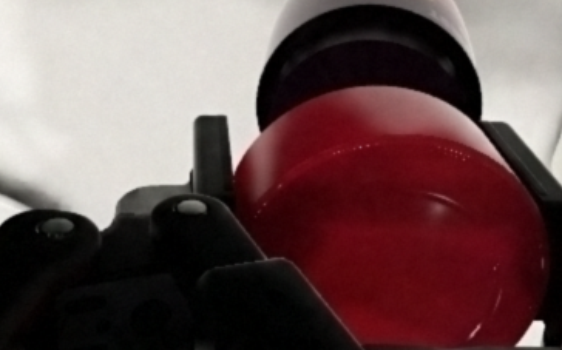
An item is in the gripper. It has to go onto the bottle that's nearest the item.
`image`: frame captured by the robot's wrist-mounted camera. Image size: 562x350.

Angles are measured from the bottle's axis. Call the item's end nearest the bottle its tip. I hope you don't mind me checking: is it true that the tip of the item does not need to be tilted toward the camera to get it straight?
No
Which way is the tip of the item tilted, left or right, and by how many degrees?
Left, 10 degrees
